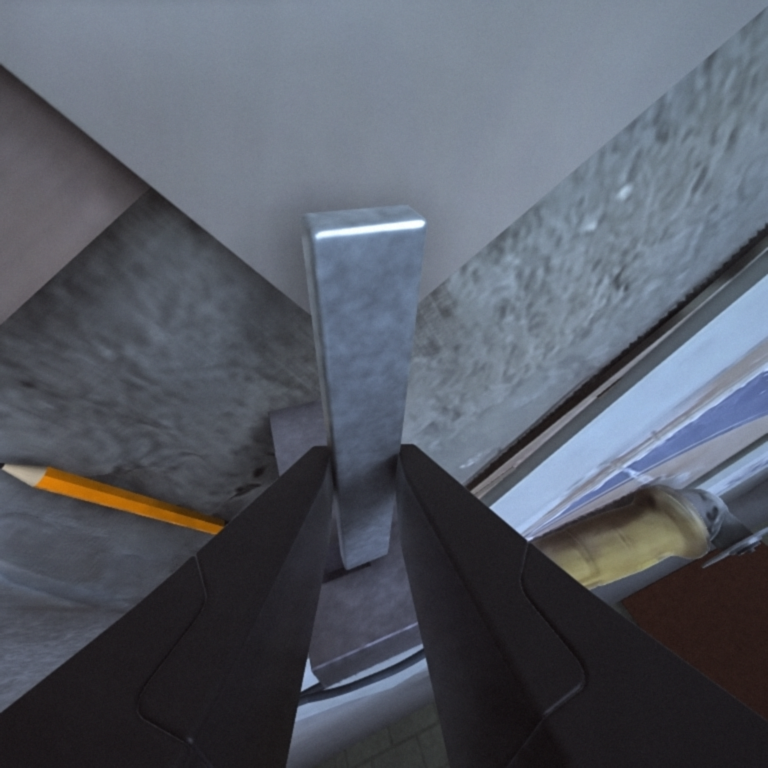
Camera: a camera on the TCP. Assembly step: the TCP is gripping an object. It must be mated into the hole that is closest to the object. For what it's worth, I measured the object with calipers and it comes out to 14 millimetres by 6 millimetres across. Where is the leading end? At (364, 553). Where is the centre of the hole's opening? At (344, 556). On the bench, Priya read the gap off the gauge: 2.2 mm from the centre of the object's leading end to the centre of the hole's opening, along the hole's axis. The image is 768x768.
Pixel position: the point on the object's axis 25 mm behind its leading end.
(364, 516)
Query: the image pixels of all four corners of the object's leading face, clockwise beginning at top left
(339, 552), (381, 536), (388, 554), (345, 571)
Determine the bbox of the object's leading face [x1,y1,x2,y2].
[339, 536, 388, 571]
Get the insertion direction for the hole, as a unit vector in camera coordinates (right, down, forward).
[-0.01, 0.73, 0.69]
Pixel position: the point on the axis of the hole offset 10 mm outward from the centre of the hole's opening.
(342, 543)
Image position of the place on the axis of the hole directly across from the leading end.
(344, 554)
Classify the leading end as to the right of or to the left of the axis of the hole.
Right
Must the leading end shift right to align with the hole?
No
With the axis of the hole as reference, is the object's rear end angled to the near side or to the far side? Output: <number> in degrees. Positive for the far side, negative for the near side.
-1
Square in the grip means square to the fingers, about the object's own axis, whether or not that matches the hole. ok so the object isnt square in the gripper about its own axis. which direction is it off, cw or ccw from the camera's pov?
ccw
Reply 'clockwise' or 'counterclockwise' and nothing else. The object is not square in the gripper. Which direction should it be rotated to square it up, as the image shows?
clockwise
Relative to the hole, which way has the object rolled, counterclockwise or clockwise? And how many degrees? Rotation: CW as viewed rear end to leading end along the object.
1 degree counterclockwise
